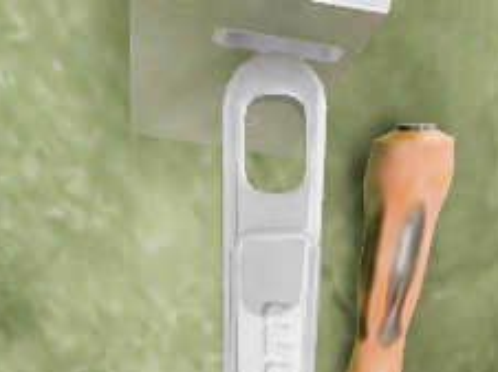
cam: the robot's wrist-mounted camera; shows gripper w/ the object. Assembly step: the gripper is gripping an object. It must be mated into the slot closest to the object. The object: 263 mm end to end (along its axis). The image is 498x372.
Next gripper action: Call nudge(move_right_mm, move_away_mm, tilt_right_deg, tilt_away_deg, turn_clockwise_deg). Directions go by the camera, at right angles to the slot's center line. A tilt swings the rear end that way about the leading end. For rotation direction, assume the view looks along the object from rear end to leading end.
nudge(0.4, 4.7, -7, 3, 0)
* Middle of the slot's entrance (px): (277, 45)
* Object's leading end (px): (274, 55)
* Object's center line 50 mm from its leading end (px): (268, 280)
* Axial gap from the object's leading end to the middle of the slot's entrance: 4.2 mm
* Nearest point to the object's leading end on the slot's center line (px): (274, 65)
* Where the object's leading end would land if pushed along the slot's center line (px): (277, 34)
